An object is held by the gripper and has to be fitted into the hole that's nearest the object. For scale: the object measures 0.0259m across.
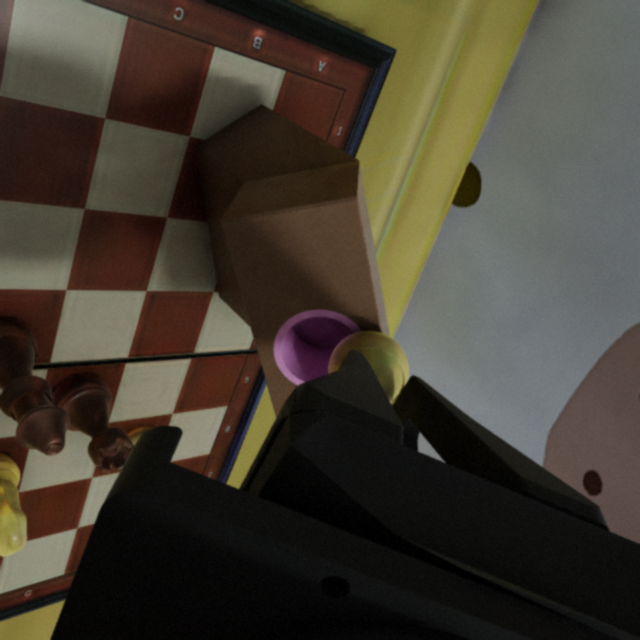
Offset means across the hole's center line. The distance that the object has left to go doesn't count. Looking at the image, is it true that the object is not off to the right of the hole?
No
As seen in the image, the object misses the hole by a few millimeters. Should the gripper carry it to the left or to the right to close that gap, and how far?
To the left, 16.0 mm
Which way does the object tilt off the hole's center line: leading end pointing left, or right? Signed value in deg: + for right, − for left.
1.0
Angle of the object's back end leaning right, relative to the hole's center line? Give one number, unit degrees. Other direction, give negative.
-1.0
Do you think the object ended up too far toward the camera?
No
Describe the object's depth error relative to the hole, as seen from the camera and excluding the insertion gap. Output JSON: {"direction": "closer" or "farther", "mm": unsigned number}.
{"direction": "farther", "mm": 1.0}
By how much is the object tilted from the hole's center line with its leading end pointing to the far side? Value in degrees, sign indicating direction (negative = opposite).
1.6
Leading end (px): (368, 363)
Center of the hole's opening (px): (320, 352)
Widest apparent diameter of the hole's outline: 80 px
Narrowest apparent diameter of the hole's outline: 68 px
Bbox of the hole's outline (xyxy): [281, 316, 360, 385]
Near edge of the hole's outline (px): (322, 316)
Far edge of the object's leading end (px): (365, 395)
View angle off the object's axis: 29.9°
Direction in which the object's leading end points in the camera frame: [0.09, -0.44, 0.89]
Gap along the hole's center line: 3.4 mm
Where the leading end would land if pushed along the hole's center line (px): (368, 358)
